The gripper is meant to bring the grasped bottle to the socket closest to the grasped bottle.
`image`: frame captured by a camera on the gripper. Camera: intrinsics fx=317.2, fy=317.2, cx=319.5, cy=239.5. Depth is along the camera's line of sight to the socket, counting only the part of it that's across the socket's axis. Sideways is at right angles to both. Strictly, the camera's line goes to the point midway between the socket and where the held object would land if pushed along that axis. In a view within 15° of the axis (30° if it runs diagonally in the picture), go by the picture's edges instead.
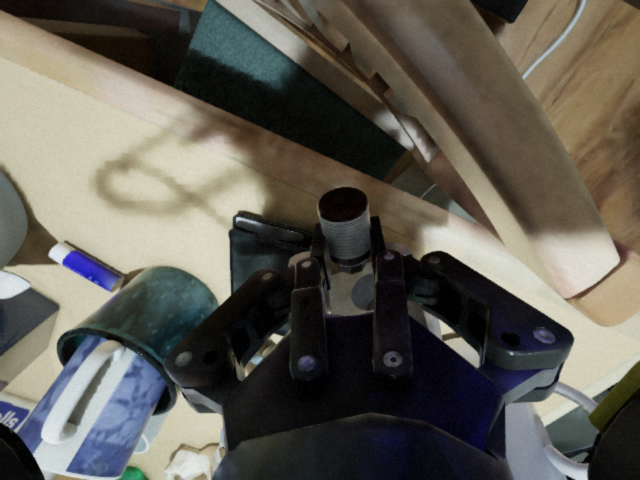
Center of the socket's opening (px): (371, 291)
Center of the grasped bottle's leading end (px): (352, 263)
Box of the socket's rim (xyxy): [351, 273, 392, 310]
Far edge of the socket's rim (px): (361, 277)
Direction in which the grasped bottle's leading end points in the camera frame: [0.18, 0.73, 0.66]
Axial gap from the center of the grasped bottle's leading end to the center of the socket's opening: 32.7 mm
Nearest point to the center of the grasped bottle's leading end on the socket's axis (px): (352, 263)
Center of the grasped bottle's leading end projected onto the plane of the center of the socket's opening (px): (370, 290)

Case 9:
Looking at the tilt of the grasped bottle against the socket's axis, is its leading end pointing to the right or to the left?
Left

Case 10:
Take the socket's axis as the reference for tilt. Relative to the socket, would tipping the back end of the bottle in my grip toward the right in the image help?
No
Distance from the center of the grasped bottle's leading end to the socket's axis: 0.5 mm
